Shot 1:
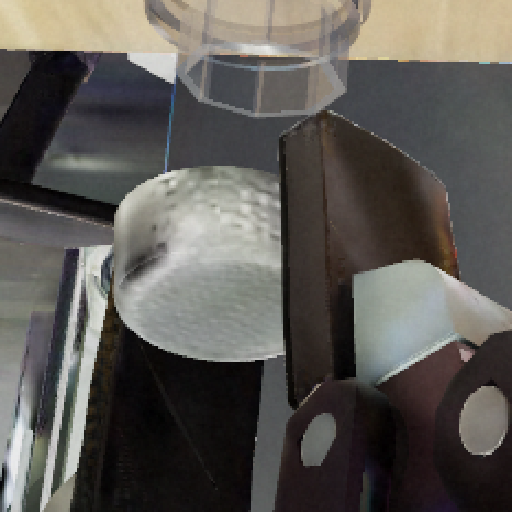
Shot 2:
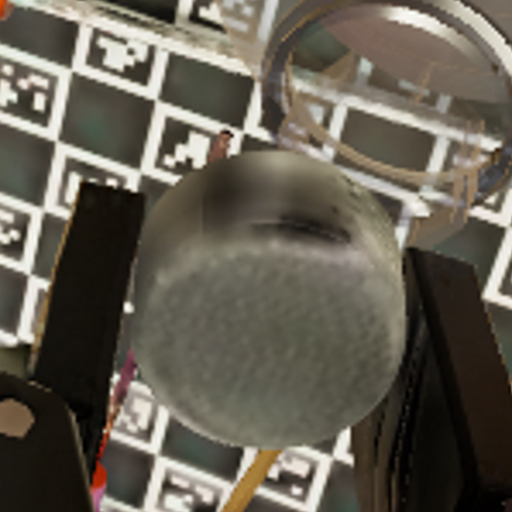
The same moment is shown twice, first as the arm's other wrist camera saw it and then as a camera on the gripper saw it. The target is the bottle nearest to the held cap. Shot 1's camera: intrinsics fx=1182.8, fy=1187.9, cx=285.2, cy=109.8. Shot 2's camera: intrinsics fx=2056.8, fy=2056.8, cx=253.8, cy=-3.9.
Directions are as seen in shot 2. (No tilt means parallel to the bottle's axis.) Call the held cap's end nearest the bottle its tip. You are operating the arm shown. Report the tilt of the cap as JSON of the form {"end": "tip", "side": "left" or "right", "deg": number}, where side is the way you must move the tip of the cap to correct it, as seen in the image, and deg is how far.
{"end": "tip", "side": "right", "deg": 14.1}

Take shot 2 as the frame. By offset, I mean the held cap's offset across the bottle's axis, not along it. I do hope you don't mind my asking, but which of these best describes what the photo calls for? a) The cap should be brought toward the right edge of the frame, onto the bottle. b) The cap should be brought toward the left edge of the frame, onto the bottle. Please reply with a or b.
a

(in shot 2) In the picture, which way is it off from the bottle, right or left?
left

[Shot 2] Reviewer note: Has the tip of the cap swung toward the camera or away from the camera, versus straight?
The tip has swung 6.3° away from the camera.
